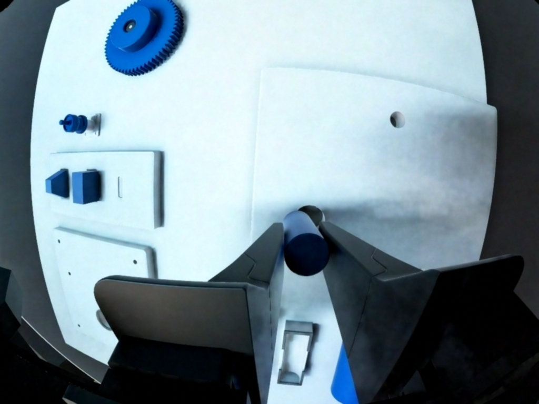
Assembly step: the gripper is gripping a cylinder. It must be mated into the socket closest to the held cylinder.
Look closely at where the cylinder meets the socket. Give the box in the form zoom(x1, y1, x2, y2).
zoom(250, 180, 350, 280)
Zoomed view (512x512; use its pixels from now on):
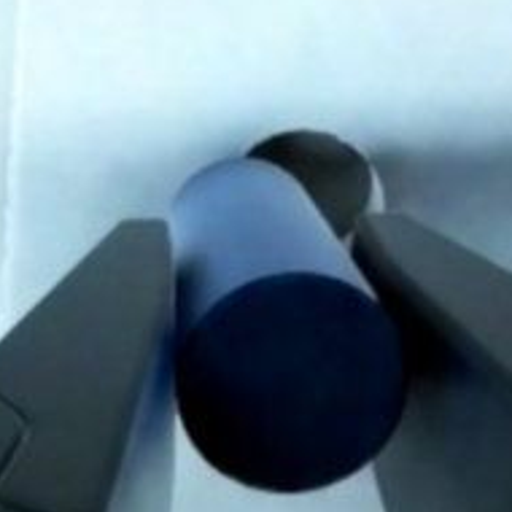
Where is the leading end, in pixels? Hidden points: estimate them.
(240, 232)
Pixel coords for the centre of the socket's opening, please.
(302, 211)
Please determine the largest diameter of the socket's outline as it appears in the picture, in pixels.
163 px
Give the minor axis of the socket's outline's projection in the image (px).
156 px
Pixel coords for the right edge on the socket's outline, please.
(384, 212)
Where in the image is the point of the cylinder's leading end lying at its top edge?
(242, 156)
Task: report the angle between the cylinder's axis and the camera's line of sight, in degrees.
13°
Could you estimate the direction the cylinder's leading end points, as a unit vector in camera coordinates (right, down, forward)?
[0.03, -0.12, 0.99]
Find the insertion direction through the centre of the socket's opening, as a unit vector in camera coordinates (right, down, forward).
[0.12, -0.16, 0.98]
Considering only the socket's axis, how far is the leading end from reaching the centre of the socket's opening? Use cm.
Hard to tell when looking along the axis: roughly 0.00 to 0.50 cm. A side view would help.
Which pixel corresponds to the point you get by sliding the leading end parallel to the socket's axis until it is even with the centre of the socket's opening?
(240, 229)
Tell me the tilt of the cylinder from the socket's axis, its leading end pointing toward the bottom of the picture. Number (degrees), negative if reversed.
2
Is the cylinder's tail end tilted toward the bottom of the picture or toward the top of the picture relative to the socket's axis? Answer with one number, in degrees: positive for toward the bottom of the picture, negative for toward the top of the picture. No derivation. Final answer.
-2
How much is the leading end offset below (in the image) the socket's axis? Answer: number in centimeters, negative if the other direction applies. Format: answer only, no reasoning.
0.21
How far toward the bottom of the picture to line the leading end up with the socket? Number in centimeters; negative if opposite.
-0.21
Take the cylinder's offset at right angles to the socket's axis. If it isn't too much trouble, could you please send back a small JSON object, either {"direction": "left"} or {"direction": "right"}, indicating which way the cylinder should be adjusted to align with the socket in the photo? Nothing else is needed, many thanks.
{"direction": "right"}
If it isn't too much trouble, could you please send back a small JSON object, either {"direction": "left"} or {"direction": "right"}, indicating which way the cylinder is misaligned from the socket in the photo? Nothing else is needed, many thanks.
{"direction": "left"}
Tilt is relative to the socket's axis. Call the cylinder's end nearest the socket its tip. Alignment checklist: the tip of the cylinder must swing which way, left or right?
right
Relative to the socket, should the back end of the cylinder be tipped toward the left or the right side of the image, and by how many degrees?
Toward the left side, 5 degrees
